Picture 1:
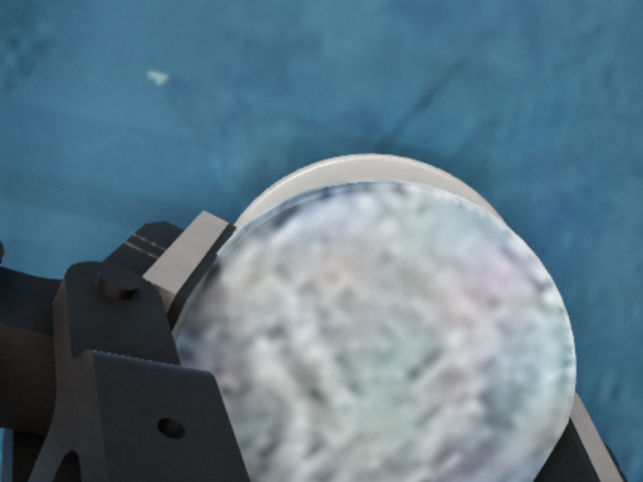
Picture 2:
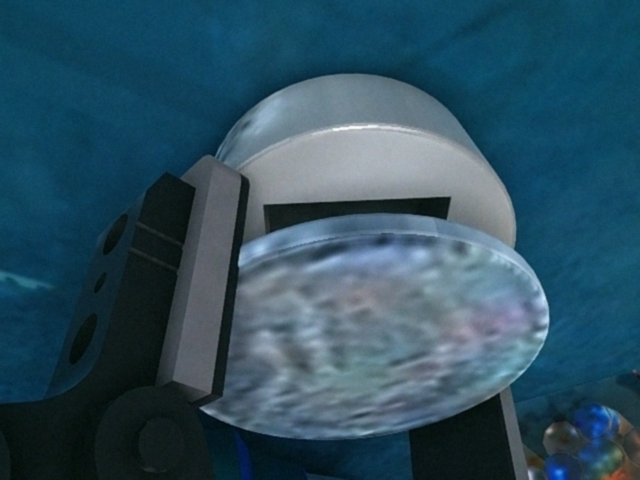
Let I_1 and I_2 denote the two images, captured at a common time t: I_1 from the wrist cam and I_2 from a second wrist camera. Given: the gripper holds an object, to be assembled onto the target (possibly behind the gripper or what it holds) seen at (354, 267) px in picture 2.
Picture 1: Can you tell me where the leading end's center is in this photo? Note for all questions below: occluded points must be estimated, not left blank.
(372,370)
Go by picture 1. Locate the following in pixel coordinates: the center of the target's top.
(368,320)
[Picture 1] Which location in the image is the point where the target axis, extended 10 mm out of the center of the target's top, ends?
(369,333)
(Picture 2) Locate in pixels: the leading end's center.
(354,339)
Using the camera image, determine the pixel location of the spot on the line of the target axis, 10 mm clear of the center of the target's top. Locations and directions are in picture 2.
(361,308)
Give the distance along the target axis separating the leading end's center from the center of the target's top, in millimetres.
12.2
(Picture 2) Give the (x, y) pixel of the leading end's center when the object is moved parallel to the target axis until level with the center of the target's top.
(347,289)
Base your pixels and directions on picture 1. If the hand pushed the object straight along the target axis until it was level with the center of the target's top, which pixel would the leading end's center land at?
(371,351)
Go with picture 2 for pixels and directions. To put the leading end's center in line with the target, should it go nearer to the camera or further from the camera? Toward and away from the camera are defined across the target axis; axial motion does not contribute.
nearer
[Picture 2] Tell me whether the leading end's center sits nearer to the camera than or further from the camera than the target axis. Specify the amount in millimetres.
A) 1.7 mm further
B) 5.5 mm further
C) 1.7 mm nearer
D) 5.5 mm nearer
B
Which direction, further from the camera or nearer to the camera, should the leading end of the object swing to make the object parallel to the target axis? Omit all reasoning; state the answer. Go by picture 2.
further
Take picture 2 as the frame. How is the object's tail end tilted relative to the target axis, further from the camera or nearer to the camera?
further
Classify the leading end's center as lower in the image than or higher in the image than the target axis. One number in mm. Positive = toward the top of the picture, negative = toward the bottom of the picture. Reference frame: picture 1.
-5.8
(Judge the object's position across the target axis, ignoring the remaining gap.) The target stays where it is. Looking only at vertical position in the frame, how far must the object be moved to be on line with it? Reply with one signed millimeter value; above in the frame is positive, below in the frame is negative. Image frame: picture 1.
+5.8 mm
